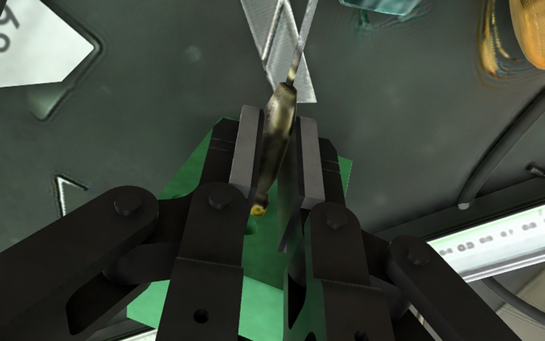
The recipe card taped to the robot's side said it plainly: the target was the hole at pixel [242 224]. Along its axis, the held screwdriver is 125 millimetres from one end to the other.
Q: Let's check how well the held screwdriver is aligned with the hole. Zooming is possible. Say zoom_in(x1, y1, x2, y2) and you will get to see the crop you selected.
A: zoom_in(180, 100, 330, 250)
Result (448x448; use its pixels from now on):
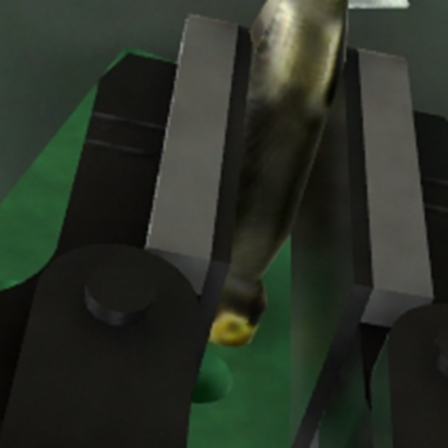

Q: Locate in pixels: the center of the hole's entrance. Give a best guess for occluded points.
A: (186, 371)

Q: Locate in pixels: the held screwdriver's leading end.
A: (217, 327)

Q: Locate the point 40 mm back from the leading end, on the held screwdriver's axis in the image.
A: (296, 51)

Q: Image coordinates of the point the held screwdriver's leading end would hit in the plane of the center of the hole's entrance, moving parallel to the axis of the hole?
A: (216, 330)

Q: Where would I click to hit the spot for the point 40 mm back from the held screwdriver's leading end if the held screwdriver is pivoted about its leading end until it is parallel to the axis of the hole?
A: (296, 44)

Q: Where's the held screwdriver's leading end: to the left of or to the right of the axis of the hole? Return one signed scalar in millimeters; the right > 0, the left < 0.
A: 2.1

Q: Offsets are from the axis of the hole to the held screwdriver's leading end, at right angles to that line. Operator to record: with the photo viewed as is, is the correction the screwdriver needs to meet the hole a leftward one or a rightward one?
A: Leftward

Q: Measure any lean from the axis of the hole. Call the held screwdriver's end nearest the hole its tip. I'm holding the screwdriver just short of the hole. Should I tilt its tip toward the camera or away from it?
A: Toward the camera.

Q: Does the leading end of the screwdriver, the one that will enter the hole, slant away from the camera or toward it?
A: away

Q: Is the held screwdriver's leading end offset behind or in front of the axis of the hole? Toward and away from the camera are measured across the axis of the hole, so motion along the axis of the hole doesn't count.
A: Behind

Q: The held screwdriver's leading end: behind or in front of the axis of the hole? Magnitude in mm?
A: Behind, 7.8 mm
